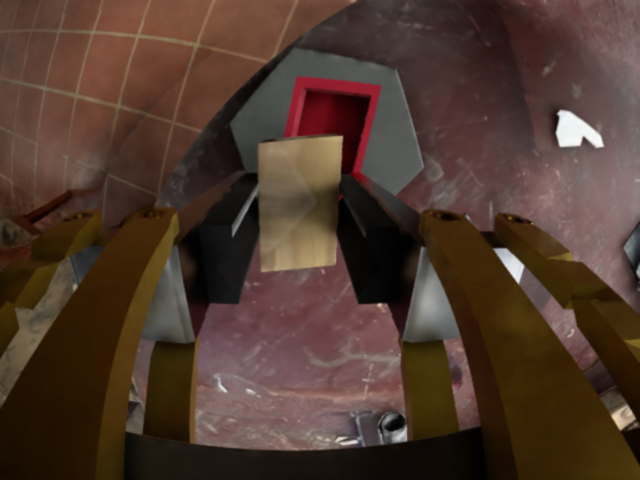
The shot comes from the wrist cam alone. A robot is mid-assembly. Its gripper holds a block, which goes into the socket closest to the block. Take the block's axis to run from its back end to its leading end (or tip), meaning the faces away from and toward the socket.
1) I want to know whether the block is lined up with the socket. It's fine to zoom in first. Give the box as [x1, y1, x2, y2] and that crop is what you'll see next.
[160, 10, 500, 350]
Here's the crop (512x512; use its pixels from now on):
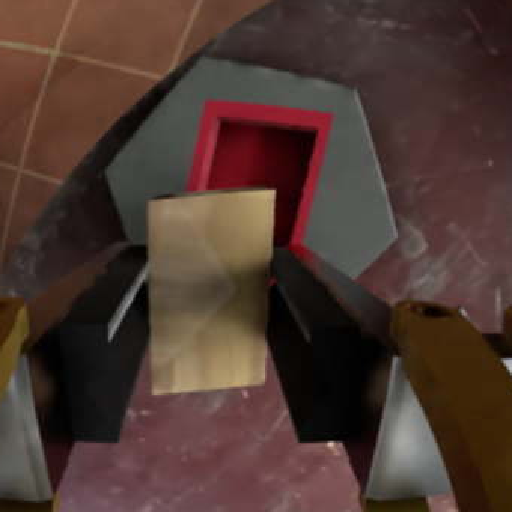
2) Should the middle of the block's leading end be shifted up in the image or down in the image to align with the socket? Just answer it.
up
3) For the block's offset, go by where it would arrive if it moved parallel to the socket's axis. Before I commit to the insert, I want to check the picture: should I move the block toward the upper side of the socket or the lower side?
Move it toward the upper side in the picture.
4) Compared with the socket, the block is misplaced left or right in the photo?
Left
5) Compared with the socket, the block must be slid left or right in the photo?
Right
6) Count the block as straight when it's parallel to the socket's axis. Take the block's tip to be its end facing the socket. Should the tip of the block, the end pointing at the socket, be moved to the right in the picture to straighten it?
Yes
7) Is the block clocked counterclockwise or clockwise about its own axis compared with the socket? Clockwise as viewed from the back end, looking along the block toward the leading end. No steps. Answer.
counterclockwise
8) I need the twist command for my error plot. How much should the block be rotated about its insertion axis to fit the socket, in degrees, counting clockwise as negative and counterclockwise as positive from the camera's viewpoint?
-10°
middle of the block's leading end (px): (208, 272)
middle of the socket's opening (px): (248, 198)
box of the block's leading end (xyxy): [158, 185, 261, 354]
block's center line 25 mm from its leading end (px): (208, 294)
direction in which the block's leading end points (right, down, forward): [-0.07, -0.36, 0.93]
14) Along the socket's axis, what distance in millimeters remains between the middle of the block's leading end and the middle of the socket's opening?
Unclear when looking along the axis: about 14 to 31 mm. A look from the side would settle it.
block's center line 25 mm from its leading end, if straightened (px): (190, 293)
